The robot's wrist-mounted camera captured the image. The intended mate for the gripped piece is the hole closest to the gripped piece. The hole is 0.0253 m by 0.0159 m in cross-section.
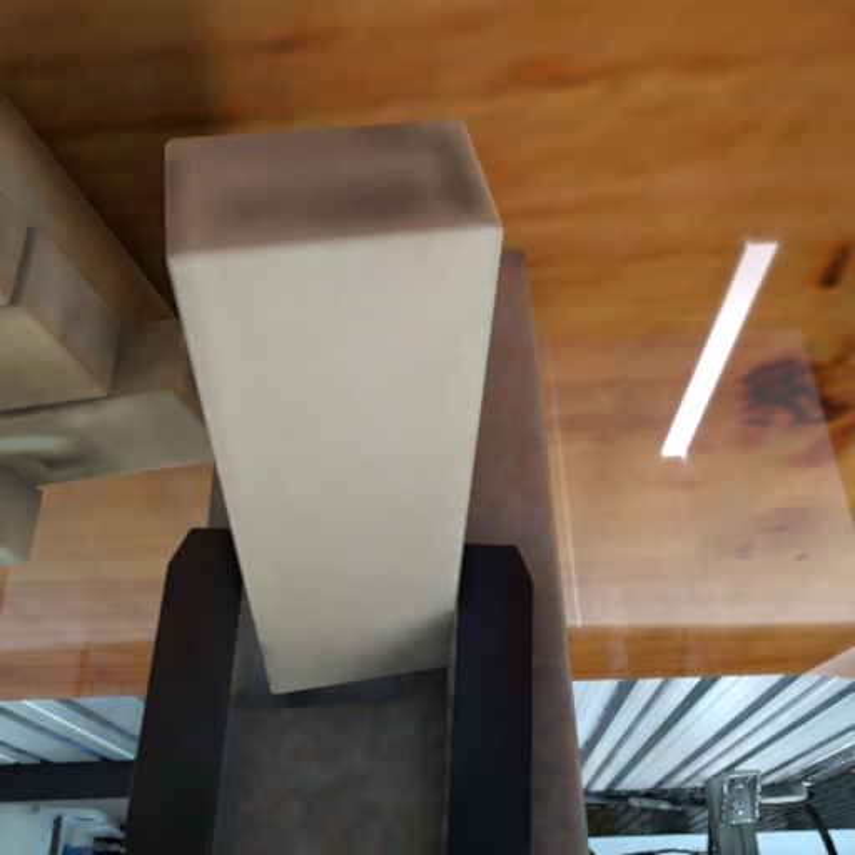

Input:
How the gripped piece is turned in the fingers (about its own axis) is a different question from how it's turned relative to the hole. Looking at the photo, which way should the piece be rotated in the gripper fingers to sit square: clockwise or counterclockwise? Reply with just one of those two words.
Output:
clockwise

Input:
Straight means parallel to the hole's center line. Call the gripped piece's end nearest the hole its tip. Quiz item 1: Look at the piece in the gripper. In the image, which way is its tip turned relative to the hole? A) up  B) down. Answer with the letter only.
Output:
B

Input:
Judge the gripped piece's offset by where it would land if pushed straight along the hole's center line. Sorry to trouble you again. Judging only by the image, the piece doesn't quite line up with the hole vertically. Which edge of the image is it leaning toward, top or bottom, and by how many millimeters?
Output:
Top, 1.0 mm

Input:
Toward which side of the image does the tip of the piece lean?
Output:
Left

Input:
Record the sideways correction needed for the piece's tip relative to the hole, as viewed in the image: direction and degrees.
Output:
Right, 12°

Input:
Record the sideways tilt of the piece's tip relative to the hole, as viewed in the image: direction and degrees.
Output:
Left, 12°

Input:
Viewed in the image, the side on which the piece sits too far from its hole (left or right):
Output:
Right

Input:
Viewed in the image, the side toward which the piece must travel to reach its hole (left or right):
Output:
Left

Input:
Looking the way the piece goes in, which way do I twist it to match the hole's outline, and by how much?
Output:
Clockwise, 10°

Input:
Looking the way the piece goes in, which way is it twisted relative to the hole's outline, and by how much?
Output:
Counterclockwise, 10°
